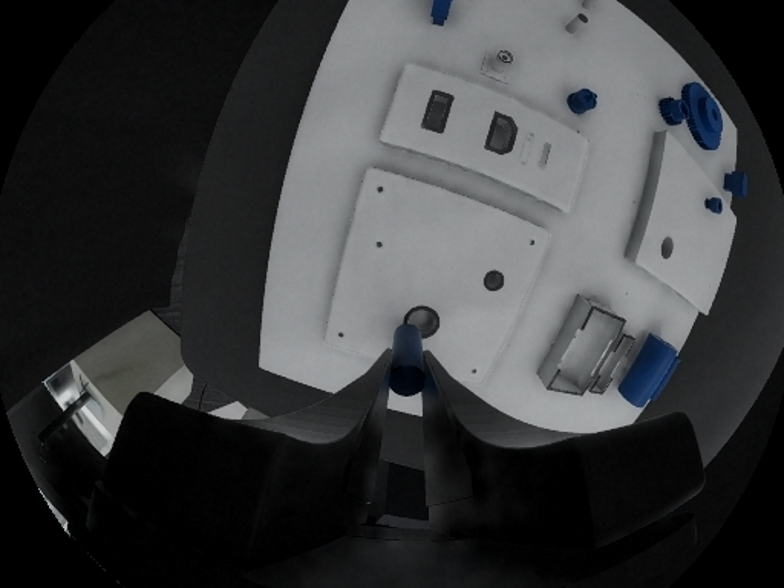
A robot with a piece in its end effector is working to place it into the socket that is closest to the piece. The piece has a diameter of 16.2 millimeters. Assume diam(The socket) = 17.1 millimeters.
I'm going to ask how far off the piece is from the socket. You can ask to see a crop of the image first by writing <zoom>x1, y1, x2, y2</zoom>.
<zoom>320, 260, 480, 420</zoom>
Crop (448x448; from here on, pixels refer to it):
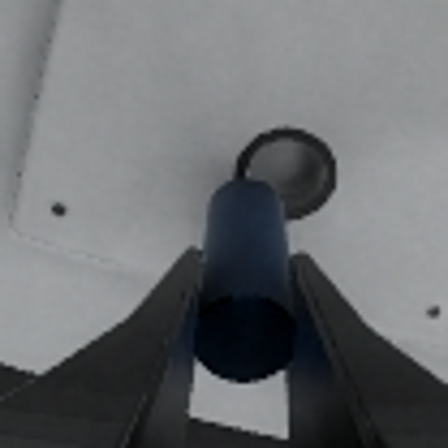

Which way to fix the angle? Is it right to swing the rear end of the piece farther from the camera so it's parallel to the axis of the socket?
Yes

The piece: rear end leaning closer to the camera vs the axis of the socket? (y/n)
Yes

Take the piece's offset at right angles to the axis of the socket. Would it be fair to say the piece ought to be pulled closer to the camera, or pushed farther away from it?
pulled

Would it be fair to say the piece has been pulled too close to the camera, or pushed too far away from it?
pushed
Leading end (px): (246, 213)
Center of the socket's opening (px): (286, 176)
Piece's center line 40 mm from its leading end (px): (244, 309)
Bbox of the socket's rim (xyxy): [245, 139, 326, 212]
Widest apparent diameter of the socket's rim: 80 px
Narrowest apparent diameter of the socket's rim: 72 px
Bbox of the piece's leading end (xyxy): [207, 177, 284, 248]
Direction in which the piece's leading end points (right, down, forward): [0.06, -0.24, 0.97]
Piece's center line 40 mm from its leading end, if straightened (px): (244, 328)
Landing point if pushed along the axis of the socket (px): (246, 200)
